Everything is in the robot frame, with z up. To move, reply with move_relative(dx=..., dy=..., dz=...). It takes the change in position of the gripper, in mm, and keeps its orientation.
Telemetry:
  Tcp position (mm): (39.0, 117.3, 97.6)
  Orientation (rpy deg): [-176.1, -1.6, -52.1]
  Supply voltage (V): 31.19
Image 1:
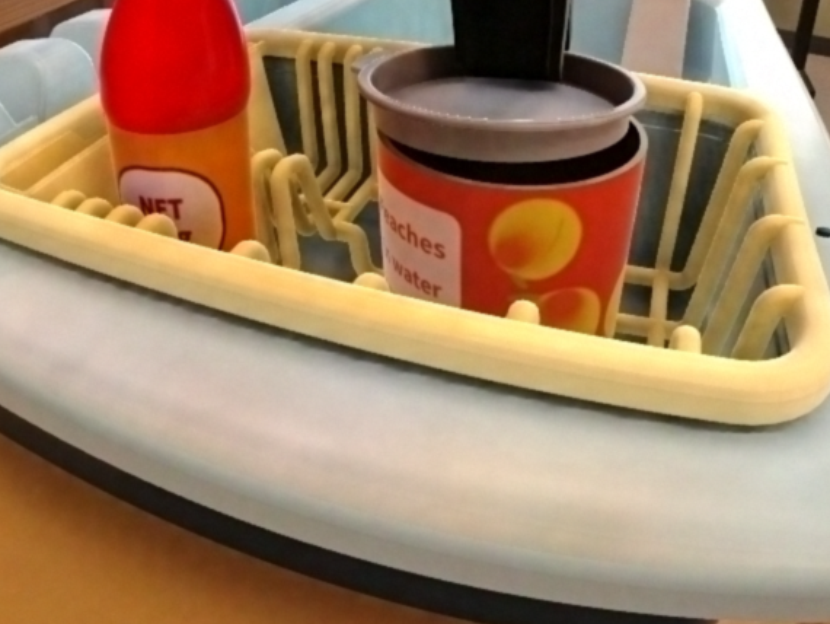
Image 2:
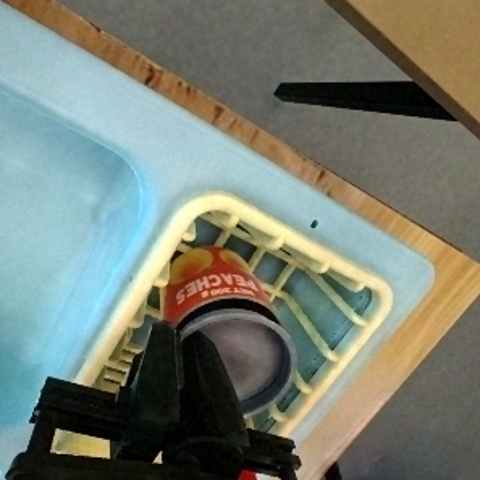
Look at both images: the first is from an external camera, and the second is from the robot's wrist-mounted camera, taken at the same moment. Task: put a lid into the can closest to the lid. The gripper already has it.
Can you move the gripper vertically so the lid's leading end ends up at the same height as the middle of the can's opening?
move_relative(dx=0.0, dy=0.0, dz=-3.2)

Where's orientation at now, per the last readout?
[-176.1, -1.6, -52.1]
